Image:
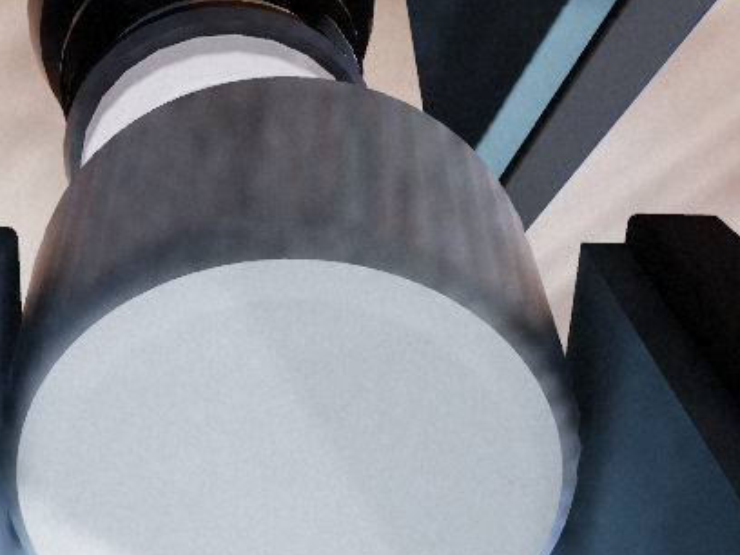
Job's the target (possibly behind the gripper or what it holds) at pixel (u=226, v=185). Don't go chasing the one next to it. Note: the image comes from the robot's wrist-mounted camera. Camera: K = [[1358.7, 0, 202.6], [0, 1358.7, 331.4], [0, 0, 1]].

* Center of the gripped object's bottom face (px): (281, 307)
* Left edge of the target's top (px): (82, 209)
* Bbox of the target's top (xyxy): [80, 52, 370, 301]
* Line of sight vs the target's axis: 32°
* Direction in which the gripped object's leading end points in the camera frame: [0.03, -0.54, 0.84]
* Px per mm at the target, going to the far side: 14.6
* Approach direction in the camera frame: [-0.06, -0.61, 0.79]
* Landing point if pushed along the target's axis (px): (266, 222)
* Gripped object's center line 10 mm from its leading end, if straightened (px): (303, 428)
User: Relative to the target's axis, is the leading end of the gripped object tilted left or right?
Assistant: Right
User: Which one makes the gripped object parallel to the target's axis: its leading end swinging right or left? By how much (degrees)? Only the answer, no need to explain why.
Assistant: 5° left
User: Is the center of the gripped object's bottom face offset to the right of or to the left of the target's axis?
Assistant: Right
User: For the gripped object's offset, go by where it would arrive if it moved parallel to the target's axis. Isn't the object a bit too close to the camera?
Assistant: No
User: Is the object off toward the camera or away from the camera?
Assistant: away from the camera
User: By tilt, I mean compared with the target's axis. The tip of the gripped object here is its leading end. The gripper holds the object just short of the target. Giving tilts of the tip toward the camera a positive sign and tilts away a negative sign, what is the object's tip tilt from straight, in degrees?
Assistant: -6°
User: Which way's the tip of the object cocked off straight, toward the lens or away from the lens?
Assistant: Away
